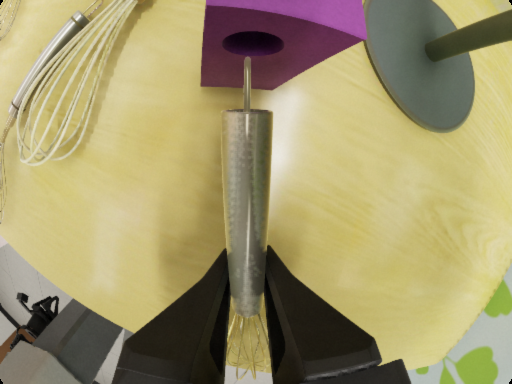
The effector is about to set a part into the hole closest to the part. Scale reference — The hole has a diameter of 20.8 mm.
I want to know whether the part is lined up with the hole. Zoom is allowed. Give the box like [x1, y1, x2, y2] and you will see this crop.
[130, 0, 390, 260]
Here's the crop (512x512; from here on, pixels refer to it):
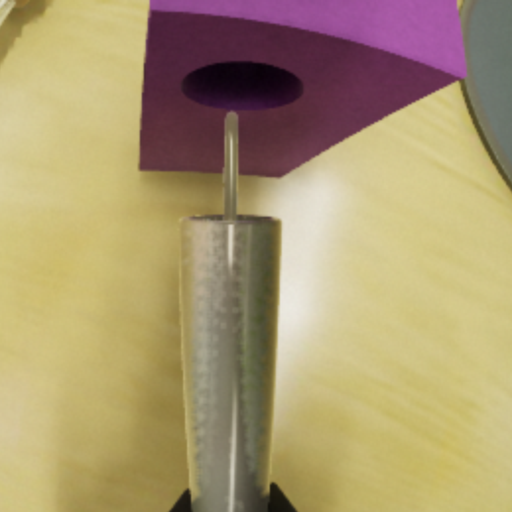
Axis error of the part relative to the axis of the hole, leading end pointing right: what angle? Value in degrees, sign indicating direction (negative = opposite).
-1
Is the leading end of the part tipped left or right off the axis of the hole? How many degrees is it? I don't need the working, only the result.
1° left
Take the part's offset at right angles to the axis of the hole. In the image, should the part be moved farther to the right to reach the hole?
Yes
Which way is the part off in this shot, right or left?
It's off to the left.
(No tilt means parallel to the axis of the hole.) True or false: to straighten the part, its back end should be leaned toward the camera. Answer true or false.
true
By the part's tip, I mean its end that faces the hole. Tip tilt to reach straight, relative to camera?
11° away from the camera.
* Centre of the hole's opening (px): (242, 88)
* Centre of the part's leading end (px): (232, 112)
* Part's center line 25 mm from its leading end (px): (230, 254)
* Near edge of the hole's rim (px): (243, 61)
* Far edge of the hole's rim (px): (240, 110)
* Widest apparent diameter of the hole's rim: 123 px
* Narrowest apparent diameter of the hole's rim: 49 px
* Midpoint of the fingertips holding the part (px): (230, 503)
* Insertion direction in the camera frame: [0.02, -0.97, -0.23]
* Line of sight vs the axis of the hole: 65°
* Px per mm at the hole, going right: 5.9
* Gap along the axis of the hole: 4.7 mm
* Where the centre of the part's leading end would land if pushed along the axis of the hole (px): (232, 88)
